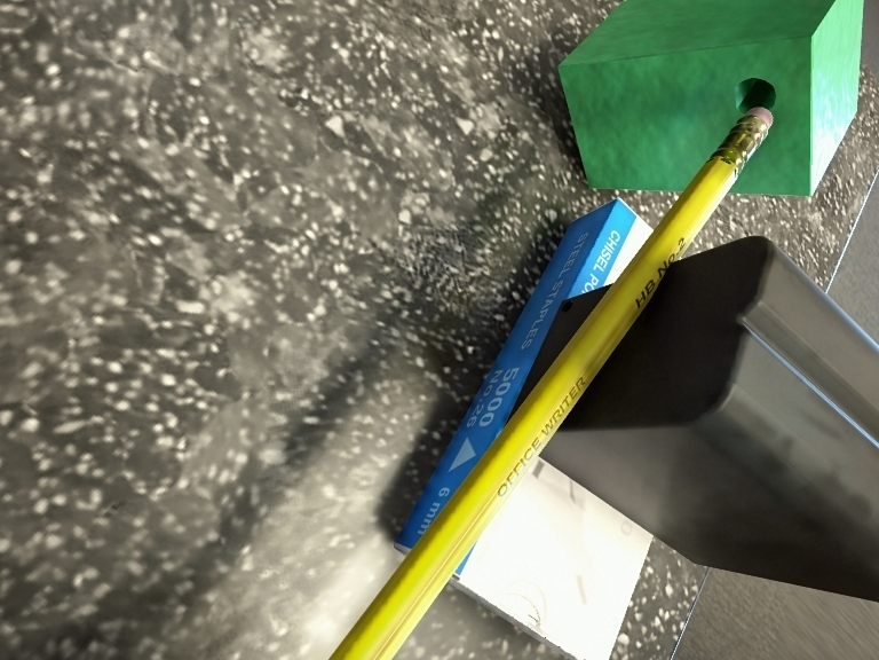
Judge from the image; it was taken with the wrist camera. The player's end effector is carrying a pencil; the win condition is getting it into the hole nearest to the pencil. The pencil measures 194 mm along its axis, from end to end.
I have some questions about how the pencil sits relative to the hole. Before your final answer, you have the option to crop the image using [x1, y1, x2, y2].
[680, 70, 830, 220]
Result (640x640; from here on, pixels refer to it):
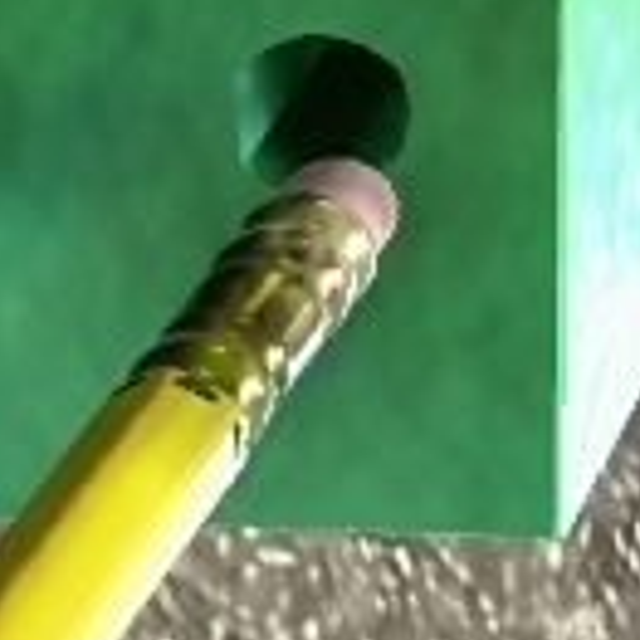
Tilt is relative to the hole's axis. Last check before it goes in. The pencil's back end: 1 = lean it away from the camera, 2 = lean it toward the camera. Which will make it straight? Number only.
2
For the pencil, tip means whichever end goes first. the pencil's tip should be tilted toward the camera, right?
no
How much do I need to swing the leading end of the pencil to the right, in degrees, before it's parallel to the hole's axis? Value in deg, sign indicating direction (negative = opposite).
-2
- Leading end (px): (343, 201)
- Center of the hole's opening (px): (314, 117)
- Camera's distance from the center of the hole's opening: 16.9 cm
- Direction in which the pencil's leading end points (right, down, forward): [0.62, -0.71, 0.33]
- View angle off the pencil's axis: 39°
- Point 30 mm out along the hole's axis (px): (106, 421)
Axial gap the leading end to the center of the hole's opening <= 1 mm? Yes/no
No
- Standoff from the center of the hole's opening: 5.2 mm
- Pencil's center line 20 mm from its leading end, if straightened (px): (207, 407)
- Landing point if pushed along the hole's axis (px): (375, 152)
